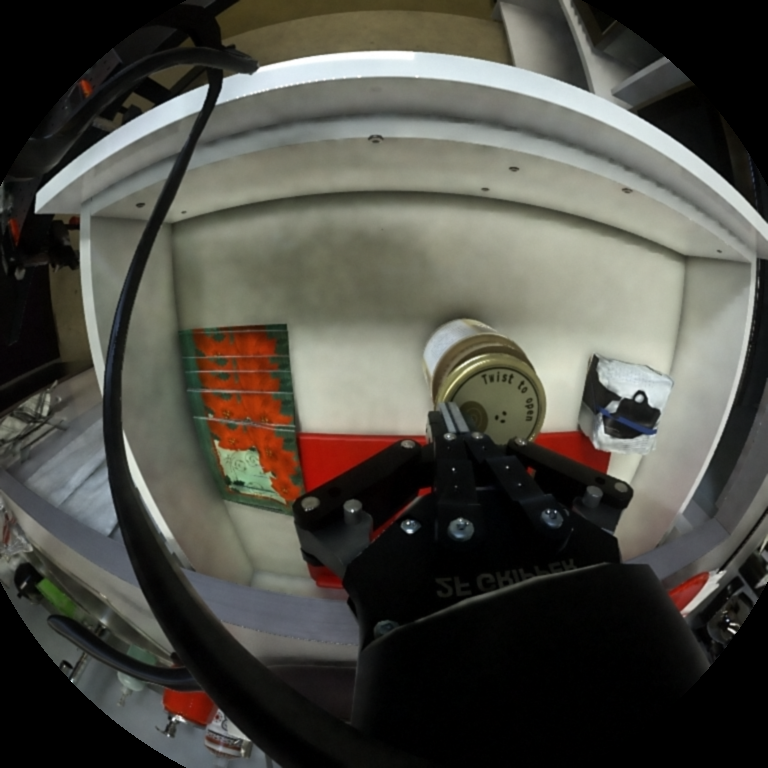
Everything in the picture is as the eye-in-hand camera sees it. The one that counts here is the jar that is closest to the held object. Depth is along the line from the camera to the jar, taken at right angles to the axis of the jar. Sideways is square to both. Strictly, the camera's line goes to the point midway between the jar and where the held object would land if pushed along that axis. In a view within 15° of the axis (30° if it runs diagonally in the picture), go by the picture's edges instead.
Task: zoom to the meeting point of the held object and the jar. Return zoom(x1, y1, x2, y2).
zoom(370, 280, 560, 470)
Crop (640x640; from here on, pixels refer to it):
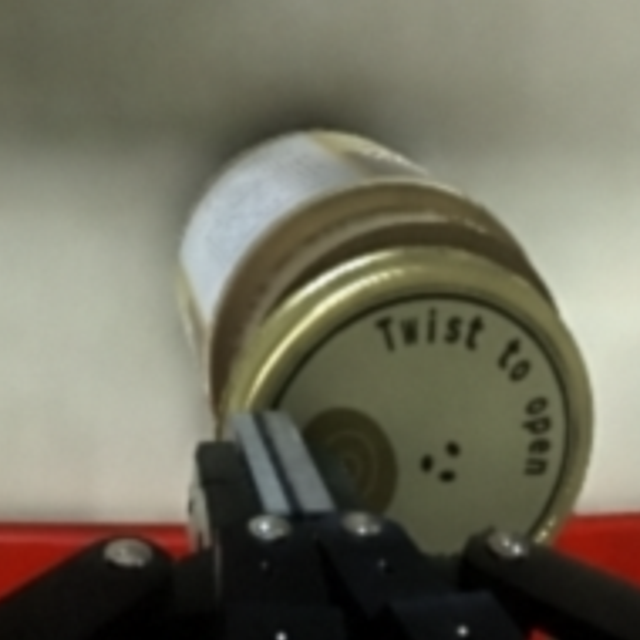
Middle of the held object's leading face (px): [406, 442]
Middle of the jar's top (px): [411, 394]
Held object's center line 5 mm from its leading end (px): [415, 452]
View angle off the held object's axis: 29 degrees
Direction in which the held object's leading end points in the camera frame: [0.01, -0.27, 0.96]
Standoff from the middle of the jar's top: 6 mm
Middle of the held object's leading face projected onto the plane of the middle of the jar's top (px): [397, 428]
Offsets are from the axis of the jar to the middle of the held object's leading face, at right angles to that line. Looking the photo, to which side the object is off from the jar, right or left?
Left
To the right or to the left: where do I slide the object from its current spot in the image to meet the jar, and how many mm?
To the right, 6 mm
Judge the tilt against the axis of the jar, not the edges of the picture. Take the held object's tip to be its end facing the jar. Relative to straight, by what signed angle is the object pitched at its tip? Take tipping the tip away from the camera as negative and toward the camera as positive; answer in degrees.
-4°
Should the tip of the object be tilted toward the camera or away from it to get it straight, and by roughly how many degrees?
Toward the camera, 4°
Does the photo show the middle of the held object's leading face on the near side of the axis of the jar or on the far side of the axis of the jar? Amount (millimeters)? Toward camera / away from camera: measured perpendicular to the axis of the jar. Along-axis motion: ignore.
4 mm to the far side
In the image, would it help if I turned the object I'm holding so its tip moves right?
Yes
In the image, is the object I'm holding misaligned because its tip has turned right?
No
